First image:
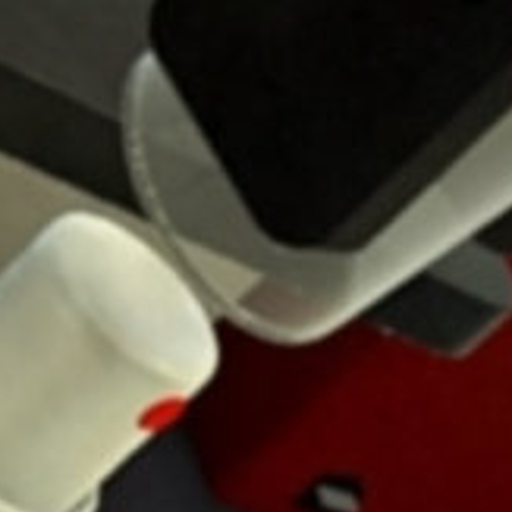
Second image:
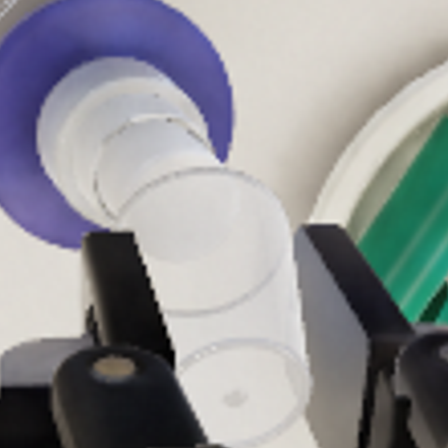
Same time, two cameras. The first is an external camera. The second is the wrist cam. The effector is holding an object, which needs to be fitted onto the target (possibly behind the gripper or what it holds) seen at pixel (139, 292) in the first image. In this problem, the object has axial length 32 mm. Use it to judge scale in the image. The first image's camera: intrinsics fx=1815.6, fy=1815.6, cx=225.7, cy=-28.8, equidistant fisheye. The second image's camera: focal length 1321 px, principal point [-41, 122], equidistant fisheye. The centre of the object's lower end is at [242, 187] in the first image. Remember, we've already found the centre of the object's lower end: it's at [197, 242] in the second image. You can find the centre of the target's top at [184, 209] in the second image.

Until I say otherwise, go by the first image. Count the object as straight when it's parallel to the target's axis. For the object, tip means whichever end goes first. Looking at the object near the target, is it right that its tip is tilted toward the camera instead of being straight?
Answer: No
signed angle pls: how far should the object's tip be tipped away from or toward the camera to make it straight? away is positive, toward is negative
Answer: -14°
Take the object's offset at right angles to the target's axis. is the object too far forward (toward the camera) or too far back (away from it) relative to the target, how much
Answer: too far forward, 1.8 mm
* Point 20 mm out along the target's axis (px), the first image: [311, 124]
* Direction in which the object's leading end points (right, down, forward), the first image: [-0.73, 0.48, 0.49]
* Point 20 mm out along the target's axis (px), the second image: [224, 254]
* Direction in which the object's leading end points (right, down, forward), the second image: [0.00, -0.52, 0.85]
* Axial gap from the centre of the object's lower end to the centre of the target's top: 13.1 mm
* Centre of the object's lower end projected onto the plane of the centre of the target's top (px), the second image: [173, 214]
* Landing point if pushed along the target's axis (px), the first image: [130, 296]
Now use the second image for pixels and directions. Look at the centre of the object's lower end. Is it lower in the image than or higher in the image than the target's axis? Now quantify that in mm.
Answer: Lower, 0.7 mm
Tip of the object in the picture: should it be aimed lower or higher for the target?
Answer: lower
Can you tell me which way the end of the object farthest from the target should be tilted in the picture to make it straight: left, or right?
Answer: Right
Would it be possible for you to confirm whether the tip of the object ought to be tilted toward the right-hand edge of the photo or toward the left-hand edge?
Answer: It ought to be tilted toward the left-hand edge.
